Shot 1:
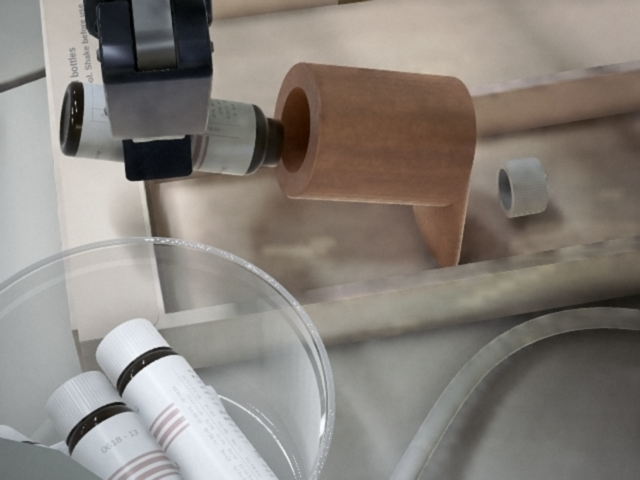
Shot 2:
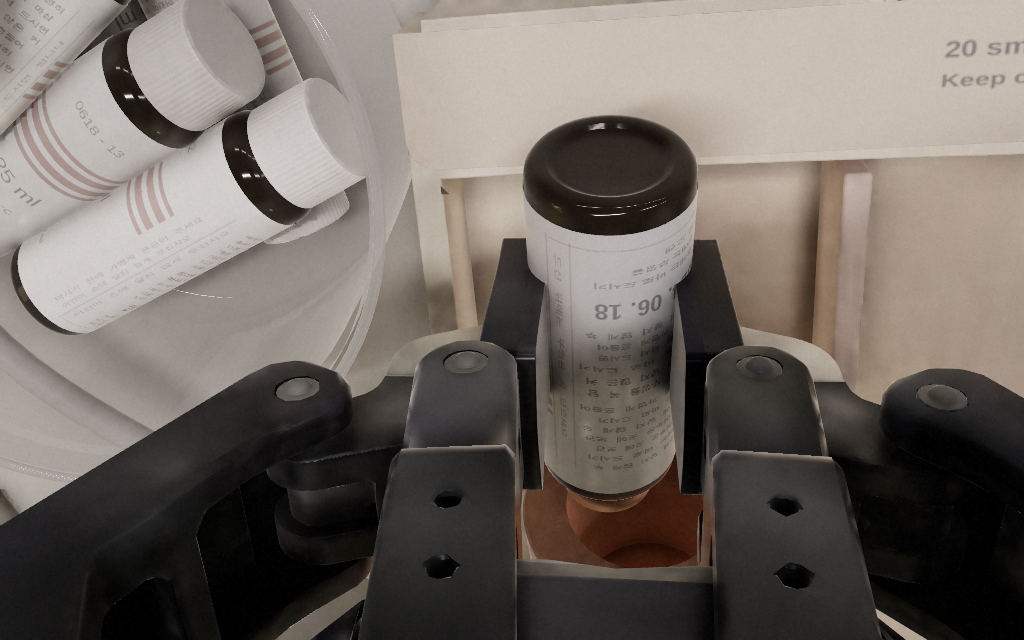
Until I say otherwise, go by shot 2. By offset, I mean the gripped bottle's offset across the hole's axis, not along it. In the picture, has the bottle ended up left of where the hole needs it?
Yes
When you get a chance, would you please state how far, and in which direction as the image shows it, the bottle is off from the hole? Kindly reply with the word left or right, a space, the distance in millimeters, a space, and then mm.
left 6 mm
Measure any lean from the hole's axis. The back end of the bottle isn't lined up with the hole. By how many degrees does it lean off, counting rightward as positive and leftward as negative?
+3.3°
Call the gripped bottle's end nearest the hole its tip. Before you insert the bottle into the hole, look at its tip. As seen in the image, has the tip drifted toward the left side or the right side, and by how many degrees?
The left side, 3.3 degrees
